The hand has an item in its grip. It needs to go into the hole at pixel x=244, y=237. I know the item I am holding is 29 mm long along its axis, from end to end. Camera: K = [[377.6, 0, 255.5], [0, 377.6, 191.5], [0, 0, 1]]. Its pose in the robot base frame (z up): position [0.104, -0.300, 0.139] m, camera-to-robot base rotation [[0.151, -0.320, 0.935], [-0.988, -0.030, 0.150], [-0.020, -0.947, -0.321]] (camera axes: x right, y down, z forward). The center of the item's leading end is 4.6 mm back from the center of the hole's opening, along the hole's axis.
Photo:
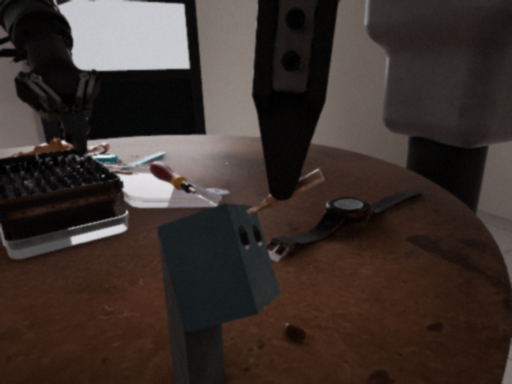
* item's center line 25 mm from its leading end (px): (311, 179)
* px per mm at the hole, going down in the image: 2.8
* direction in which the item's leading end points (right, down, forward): [-0.84, 0.46, 0.29]
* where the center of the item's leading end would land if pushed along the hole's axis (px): (235, 217)
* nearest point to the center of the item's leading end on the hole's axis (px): (255, 233)

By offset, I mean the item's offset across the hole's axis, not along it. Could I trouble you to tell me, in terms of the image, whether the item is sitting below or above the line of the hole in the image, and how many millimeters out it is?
Above, 7.4 mm

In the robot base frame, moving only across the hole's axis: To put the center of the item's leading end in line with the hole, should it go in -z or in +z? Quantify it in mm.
-z, 7.1 mm

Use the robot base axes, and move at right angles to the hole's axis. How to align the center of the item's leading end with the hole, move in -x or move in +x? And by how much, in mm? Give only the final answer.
-x, 0.5 mm

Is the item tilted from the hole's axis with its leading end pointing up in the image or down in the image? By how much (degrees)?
down, 9.0°

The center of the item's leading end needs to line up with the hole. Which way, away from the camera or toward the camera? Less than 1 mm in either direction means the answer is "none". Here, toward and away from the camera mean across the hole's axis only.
away

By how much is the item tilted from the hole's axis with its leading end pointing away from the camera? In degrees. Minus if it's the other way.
3.1

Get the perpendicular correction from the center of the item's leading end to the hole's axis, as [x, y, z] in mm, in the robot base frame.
[-0.5, -2.8, -7.1]

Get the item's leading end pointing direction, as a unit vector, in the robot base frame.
[0.00, 0.86, -0.51]
